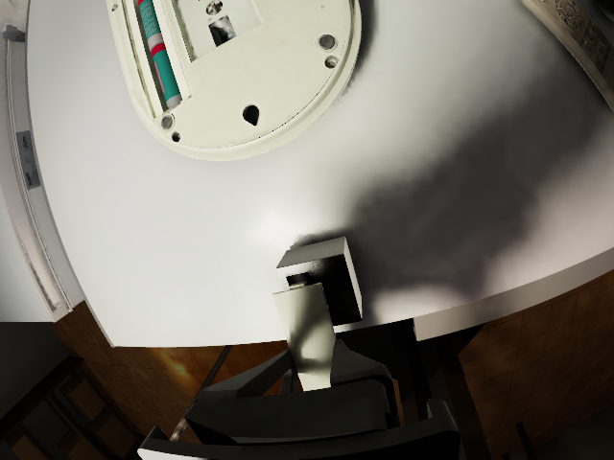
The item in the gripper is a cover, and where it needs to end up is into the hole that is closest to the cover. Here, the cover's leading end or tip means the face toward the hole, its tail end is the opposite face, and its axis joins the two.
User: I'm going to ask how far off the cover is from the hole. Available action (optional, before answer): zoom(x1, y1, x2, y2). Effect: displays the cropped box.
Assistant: zoom(250, 240, 350, 340)
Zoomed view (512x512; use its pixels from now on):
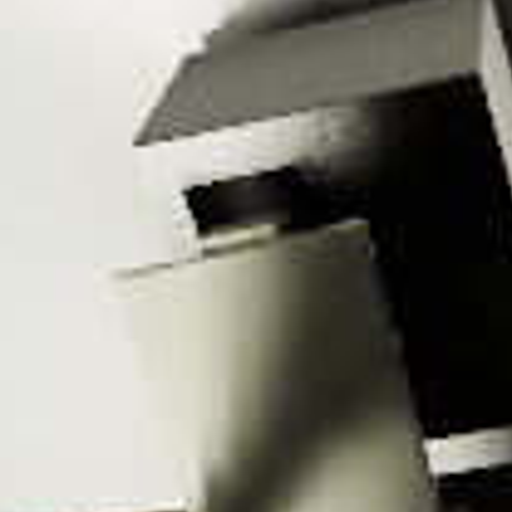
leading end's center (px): (252, 231)
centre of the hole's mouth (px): (252, 213)
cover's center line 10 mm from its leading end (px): (241, 256)
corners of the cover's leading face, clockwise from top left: (210, 225), (287, 208), (295, 236), (218, 253)
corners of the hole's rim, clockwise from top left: (180, 188), (299, 164), (324, 237), (207, 259)
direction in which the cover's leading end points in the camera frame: [0.10, -0.09, 0.99]
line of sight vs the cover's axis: 18°
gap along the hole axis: 1.0 mm
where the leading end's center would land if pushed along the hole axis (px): (254, 227)
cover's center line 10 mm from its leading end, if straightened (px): (236, 273)
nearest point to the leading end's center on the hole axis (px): (250, 217)
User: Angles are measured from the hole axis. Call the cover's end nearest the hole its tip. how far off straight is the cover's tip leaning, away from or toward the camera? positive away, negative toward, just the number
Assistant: +13°
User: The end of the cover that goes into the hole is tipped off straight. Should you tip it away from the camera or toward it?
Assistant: toward
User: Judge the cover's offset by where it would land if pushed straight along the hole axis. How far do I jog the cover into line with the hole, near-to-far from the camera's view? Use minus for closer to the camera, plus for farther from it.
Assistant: -1.7 mm
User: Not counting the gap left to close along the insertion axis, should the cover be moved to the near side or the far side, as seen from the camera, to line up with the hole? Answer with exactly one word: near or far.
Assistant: near
